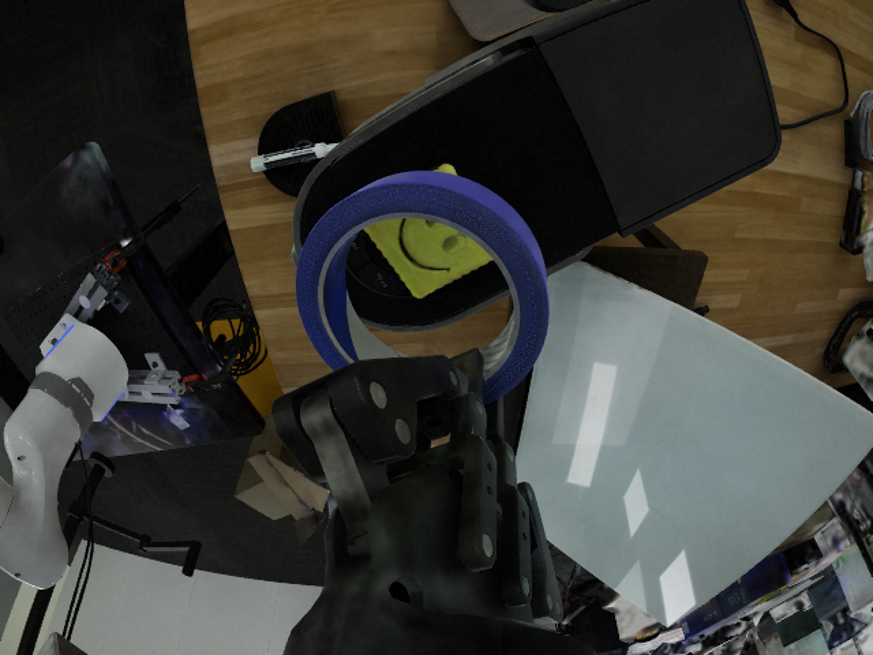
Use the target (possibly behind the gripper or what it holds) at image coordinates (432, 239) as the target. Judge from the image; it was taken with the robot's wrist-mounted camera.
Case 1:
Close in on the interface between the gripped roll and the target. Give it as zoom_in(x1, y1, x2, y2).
zoom_in(270, 190, 600, 520)
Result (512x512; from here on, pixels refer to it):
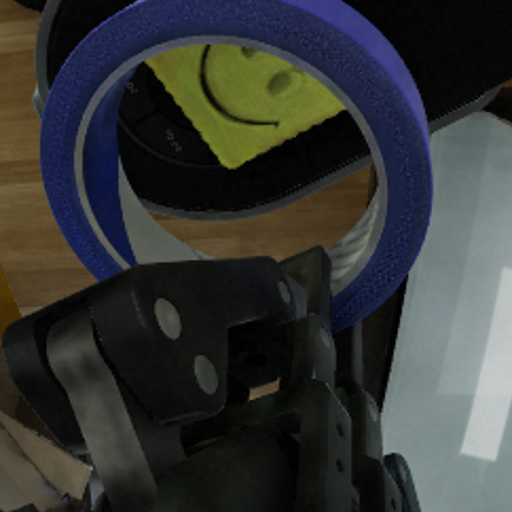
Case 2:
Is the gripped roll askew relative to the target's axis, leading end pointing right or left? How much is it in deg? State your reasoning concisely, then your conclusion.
Leading end at (244, 152)
20 mm back along its center line: (227, 186)
If it were straight, that would be at (244, 191)
The difference has a component of 17.0 px left
At about 3.92 px/mm, that's 17.0 / 3.92 = 4.3 mm
Its tail end leans asin(4.3 / 20) = 12° that way, so its leading end points right
Answer: Right, 12°
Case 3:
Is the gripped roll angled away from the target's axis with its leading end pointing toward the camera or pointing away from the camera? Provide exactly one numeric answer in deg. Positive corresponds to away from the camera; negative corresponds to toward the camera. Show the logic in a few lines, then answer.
Leading end at (244, 152)
20 mm back along its center line: (227, 186)
If it were straight, that would be at (244, 191)
The difference has a component of 4.9 px toward the camera
At about 3.29 px/mm, that's 4.9 / 3.29 = 1.5 mm
Its tail end leans asin(1.5 / 20) = 4° that way, so its leading end points away from the camera
Answer: +4
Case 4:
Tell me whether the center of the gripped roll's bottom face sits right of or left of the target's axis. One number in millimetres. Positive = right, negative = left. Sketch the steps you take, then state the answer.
Leading end at (244, 152), target at (252, 76)
Gap along the axis ≈ 24.5 mm
Pushed straight on, it lands at (244, 114)
Its miss has a component of 8.9 px left
Scale that way ≈ 3.24 px/mm
Offset = 8.9 / 3.24 = 2.7 mm
Answer: -2.7
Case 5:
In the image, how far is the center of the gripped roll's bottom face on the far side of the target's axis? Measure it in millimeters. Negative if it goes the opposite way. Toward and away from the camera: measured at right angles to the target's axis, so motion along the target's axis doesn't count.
+12.7
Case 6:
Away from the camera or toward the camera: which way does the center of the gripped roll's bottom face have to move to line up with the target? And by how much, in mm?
Toward, 12.7 mm
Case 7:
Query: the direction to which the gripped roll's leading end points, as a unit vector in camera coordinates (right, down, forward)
[0.20, -0.50, 0.84]
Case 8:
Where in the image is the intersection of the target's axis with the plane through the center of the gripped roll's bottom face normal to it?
(253, 111)
